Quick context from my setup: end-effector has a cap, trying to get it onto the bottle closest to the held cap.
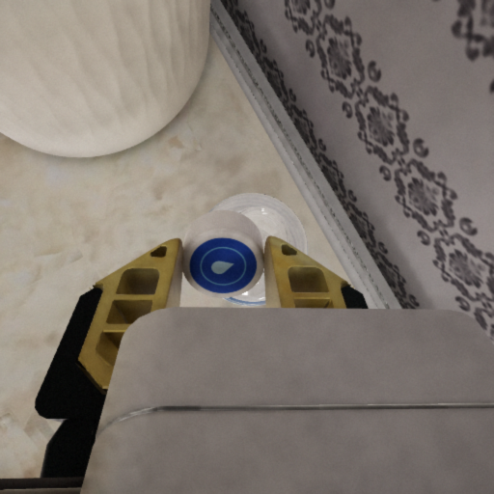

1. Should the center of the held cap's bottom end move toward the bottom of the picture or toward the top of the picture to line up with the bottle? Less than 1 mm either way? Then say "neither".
Up
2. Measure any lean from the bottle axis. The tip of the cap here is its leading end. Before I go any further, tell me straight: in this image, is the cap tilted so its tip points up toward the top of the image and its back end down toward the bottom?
Yes
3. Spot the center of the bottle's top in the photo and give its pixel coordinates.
(259,236)
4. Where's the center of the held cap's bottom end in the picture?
(223,245)
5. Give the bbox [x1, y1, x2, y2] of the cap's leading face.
[184, 210, 262, 276]
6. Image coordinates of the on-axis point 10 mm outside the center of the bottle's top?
(262,233)
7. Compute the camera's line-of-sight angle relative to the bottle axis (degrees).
9 degrees
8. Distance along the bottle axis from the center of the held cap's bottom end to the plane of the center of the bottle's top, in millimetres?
Unclear when looking along the axis: about 4 to 22 mm. A look from the side would settle it.
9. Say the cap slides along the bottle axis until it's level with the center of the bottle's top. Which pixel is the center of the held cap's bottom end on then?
(223,248)
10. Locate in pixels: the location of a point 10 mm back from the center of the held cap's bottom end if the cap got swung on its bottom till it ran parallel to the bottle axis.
(223,242)
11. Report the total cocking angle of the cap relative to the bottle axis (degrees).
37 degrees
